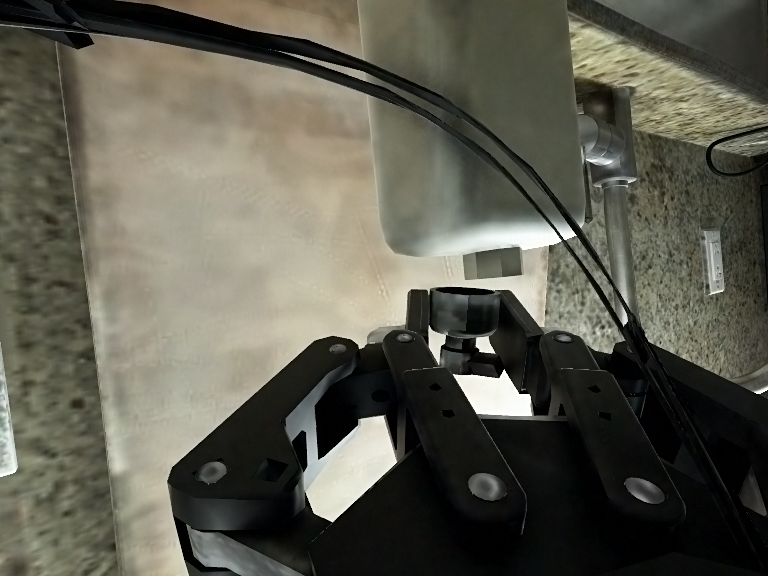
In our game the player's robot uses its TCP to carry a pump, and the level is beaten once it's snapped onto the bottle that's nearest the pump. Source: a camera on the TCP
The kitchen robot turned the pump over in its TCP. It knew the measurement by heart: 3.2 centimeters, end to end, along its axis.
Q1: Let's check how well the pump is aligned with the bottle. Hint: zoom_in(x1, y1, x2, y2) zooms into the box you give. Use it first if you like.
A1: zoom_in(360, 250, 540, 430)
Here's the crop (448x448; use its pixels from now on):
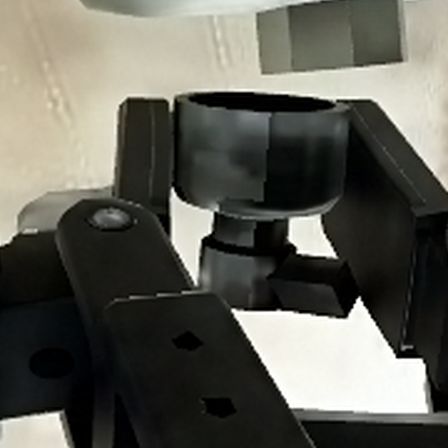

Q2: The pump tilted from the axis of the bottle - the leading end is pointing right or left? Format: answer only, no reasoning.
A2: right

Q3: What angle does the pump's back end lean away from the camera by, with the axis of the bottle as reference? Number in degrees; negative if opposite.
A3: 6

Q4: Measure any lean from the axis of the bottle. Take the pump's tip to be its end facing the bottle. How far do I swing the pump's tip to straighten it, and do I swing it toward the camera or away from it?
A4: 6°, away from the camera

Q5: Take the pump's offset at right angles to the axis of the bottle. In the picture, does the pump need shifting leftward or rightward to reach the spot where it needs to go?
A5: It needs shifting rightward.

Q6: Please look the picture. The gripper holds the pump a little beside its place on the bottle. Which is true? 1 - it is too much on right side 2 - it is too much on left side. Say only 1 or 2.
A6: 2

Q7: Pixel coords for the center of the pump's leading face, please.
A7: (260, 98)

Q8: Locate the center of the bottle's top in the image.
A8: (334, 68)

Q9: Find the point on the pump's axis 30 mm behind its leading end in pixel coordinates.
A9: (244, 294)

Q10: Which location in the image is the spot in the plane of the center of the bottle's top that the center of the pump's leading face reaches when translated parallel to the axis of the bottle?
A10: (258, 73)
